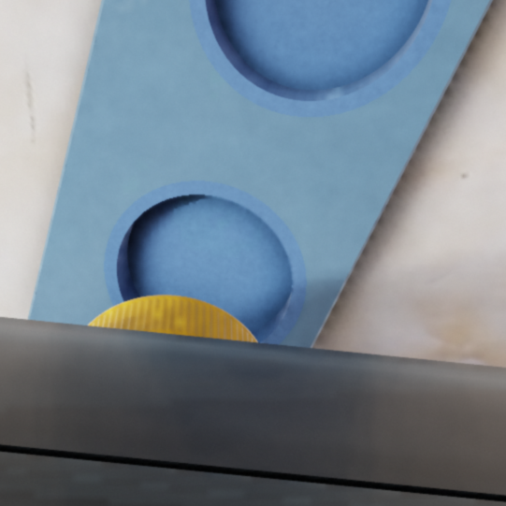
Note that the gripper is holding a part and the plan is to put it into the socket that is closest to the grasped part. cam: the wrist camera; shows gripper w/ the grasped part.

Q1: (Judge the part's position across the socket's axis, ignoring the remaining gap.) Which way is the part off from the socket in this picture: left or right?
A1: right

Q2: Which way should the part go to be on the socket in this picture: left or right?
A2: left

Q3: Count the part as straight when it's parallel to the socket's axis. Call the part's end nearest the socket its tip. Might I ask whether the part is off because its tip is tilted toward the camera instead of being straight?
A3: No

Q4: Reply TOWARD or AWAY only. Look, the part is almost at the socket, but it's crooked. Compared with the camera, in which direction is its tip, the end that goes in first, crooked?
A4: AWAY

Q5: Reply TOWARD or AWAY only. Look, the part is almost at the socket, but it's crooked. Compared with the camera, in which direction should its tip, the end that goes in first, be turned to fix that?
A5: TOWARD

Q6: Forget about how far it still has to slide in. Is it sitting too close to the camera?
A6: No

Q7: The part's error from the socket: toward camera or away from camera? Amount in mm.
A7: Away from camera, 1.6 mm.

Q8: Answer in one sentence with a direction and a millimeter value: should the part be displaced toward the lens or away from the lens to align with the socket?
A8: It should be displaced 1.6 mm toward the lens.

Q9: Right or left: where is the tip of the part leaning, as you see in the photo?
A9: left

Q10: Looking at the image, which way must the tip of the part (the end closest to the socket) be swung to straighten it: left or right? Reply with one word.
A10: right

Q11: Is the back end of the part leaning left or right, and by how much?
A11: Right, 10°
